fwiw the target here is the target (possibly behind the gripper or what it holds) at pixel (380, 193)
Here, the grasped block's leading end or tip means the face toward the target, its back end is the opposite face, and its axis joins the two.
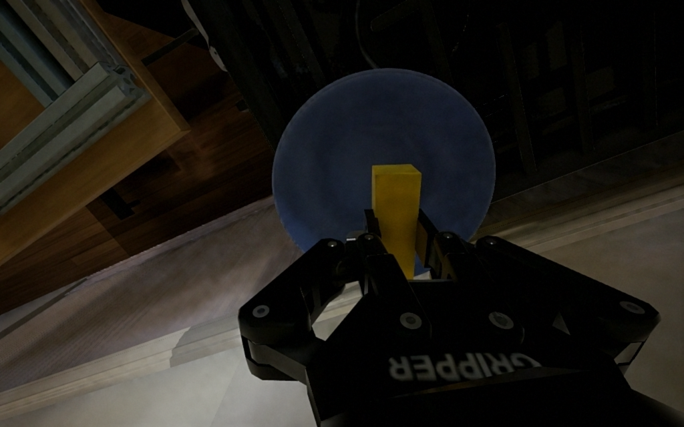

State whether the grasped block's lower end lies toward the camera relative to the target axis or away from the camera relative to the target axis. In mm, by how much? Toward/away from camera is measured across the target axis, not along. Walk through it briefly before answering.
Leading end at (389, 220), target at (380, 193)
Gap along the axis ≈ 20.0 mm
Pushed straight in, it lands at (386, 210)
Its miss has a component of 17.7 px away from the camera
Scale that way ≈ 1.18 px/mm
Offset = 17.7 / 1.18 = 15.0 mm
Answer: Away, 15.0 mm
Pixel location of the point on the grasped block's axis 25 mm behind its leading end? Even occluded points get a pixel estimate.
(395, 236)
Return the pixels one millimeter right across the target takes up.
1.3
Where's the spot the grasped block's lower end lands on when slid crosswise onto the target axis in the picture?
(382, 202)
